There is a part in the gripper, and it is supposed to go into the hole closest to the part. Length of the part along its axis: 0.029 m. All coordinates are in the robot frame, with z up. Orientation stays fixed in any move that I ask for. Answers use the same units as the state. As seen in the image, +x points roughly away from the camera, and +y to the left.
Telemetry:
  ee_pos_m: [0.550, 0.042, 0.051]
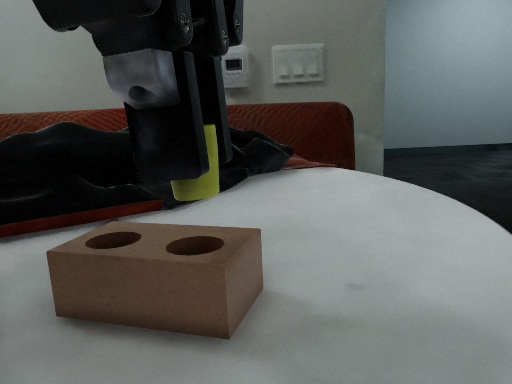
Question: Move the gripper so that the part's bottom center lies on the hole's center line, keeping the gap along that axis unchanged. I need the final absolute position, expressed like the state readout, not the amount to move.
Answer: [0.545, 0.044, 0.051]
